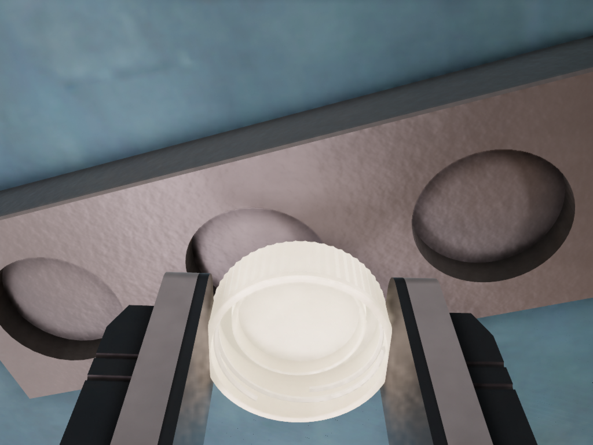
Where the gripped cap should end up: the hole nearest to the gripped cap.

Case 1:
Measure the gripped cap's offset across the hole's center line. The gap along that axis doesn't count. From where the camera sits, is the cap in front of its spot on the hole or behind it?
in front
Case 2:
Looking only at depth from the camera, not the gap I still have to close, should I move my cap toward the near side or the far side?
Toward the far side.
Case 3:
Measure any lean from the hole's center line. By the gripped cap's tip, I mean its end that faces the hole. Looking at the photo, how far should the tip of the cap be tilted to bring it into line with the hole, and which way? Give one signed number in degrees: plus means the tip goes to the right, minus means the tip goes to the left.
3°
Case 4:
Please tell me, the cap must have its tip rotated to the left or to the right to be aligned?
To the right.
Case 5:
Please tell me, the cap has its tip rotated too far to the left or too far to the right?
Too far to the left.
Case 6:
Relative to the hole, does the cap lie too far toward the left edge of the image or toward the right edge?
It lies too far toward the right edge.
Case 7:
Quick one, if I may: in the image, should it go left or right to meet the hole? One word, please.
left
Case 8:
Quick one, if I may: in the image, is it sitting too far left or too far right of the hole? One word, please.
right
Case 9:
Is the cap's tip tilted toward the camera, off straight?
No.
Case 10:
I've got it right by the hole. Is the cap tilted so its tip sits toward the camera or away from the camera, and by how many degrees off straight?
Tip away from the camera, 4°
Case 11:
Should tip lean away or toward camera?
toward
